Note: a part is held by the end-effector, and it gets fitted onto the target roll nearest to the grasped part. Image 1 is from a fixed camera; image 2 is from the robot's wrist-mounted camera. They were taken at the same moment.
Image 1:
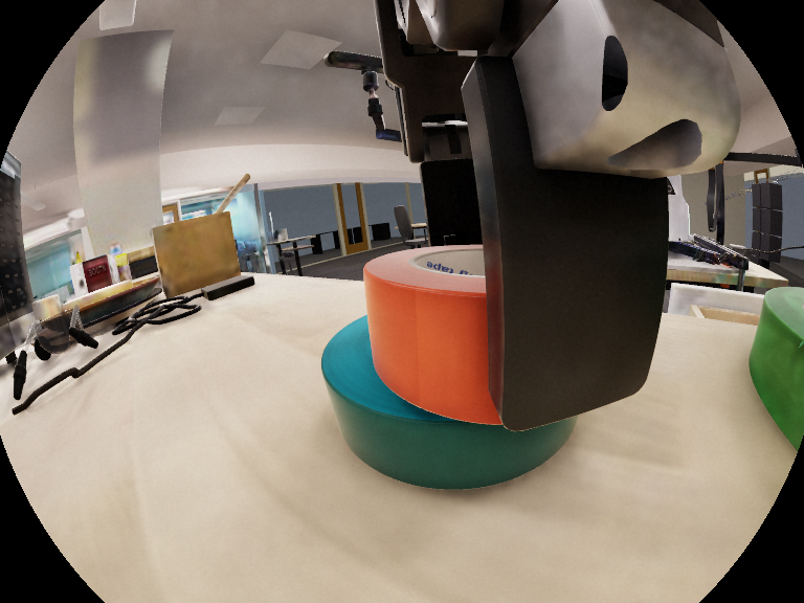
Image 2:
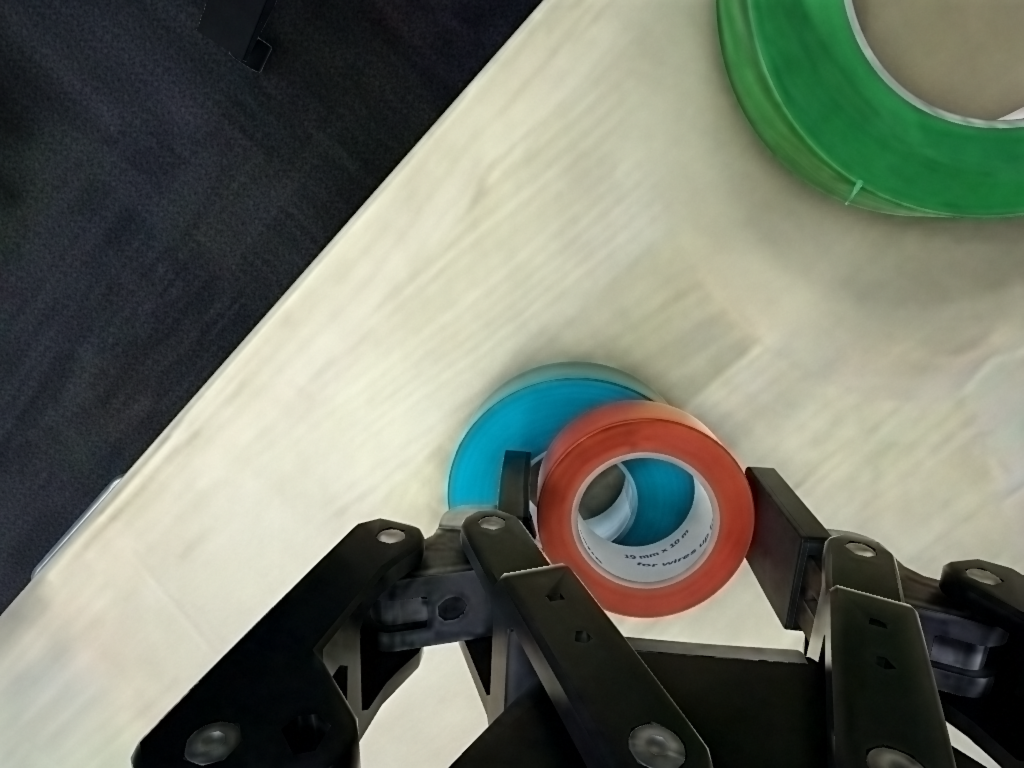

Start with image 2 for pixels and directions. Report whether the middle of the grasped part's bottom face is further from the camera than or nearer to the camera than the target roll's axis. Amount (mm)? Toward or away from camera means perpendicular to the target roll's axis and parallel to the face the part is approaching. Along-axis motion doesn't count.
2.1 mm nearer
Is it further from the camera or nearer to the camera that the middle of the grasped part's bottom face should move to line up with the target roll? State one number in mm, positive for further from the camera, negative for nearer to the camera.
2.1
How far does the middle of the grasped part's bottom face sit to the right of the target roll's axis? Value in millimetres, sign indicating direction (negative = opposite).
16.5
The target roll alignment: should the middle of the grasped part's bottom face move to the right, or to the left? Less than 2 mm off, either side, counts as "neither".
Left
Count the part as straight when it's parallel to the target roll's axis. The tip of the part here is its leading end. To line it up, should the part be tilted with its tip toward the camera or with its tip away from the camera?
Tilt it 3° with its tip toward the camera.
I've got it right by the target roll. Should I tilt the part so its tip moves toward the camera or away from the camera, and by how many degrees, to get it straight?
Tip toward the camera, 3°
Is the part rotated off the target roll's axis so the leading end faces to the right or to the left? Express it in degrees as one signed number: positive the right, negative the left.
-1
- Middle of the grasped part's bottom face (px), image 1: (492, 346)
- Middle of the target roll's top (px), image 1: (454, 331)
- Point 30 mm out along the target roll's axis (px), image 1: (445, 218)
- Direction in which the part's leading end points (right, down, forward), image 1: [0.06, 0.95, 0.30]
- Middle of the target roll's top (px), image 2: (574, 502)
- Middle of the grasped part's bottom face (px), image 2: (633, 490)
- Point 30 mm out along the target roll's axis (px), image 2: (578, 560)
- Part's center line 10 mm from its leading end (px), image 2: (638, 505)
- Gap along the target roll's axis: 1.9 mm
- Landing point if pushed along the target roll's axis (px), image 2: (632, 487)
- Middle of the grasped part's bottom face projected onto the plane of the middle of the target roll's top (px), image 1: (492, 354)
